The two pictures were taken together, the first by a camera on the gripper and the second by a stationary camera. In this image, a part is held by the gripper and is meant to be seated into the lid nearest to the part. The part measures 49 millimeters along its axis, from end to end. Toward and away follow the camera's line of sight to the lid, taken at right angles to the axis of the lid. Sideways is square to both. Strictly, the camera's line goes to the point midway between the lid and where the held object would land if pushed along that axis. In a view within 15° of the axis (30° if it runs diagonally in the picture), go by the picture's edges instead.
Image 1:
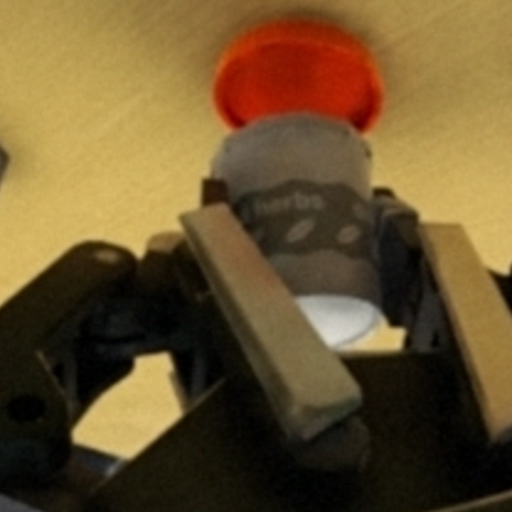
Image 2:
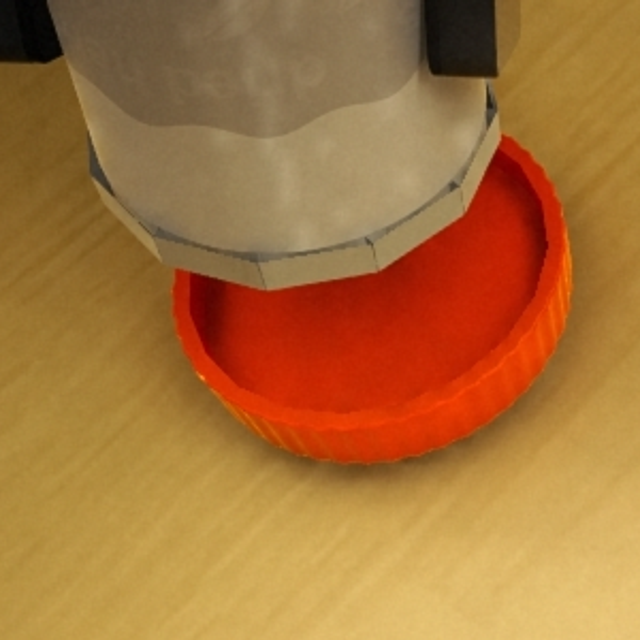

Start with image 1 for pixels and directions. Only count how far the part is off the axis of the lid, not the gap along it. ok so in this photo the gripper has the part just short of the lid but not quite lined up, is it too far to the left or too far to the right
too far to the left
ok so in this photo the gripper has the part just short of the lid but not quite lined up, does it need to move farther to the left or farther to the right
farther to the right
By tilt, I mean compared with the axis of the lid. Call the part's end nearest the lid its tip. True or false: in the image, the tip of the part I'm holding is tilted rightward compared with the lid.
False
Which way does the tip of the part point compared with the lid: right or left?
Left
